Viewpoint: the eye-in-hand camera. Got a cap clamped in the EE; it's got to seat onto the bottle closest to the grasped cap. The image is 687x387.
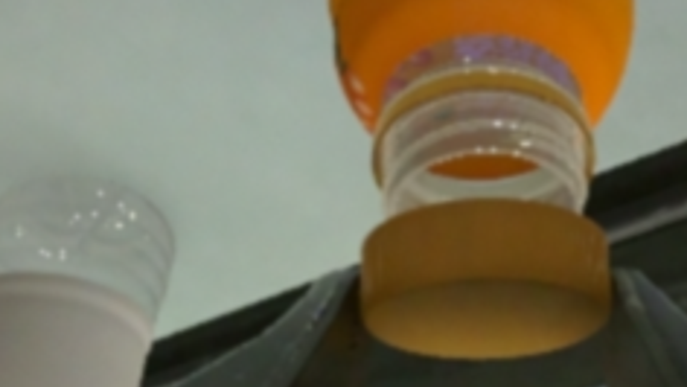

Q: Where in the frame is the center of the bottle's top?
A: (484, 215)
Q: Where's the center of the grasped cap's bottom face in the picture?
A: (484, 253)
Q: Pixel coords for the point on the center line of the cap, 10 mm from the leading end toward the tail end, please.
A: (485, 312)
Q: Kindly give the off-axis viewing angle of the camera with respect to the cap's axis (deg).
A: 66°
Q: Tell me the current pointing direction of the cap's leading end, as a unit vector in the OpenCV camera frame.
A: [-0.02, -0.90, 0.43]
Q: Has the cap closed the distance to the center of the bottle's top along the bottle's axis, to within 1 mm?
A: no
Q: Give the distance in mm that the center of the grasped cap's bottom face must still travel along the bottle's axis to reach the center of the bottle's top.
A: 9.6 mm
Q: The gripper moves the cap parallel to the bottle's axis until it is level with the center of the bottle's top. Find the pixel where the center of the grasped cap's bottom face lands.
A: (483, 207)
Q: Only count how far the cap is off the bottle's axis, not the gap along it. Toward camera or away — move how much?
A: 2.2 mm away from the camera.
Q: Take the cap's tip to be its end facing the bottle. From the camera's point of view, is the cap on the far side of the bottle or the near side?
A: The near side
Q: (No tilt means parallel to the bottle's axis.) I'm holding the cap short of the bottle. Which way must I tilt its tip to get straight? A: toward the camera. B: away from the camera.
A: B
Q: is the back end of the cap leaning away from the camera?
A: yes
